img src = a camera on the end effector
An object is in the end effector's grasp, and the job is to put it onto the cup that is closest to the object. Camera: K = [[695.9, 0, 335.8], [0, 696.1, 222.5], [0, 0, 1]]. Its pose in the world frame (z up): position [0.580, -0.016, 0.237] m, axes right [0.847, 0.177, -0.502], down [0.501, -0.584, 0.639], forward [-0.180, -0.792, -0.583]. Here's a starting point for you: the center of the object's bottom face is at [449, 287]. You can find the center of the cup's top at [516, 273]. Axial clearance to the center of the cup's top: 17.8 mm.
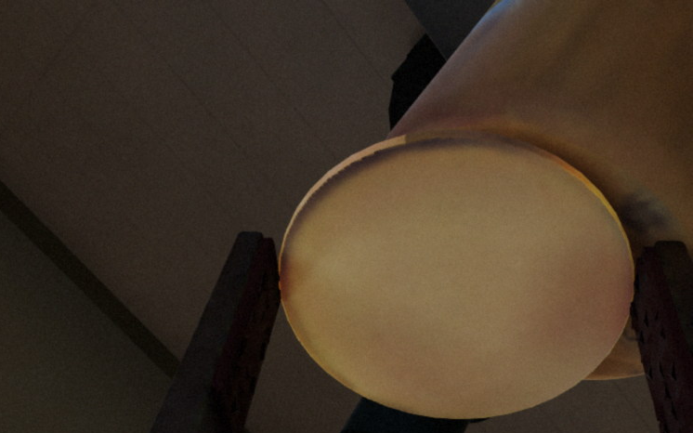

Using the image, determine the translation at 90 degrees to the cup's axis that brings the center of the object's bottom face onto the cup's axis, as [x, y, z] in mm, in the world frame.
[11.5, -6.1, 0.0]
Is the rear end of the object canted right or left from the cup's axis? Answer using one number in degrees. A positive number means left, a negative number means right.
-17.7
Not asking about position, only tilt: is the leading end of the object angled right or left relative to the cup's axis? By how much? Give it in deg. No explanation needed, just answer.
17.7 deg left
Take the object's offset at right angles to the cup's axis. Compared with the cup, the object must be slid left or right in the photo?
Right
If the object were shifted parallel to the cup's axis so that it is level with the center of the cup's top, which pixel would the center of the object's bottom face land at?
[481, 232]
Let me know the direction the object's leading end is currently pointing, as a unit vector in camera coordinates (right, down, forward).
[0.15, -0.52, 0.84]
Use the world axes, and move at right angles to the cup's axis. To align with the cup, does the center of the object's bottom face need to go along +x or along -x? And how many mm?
11.5 mm +x
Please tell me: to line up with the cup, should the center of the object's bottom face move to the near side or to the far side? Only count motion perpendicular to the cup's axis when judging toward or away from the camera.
Far side
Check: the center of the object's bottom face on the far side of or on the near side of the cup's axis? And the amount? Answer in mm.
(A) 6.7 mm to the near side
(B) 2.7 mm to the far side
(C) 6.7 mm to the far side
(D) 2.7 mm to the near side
A
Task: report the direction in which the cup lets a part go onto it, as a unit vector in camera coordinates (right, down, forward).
[0.50, -0.64, 0.58]
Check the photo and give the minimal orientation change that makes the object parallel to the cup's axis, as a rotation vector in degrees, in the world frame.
[20, -17, 0]
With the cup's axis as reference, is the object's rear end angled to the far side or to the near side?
Near side
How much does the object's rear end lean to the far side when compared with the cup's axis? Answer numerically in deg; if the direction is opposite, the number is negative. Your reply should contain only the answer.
-19.7
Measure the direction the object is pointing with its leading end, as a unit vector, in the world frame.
[-0.29, -0.34, -0.90]
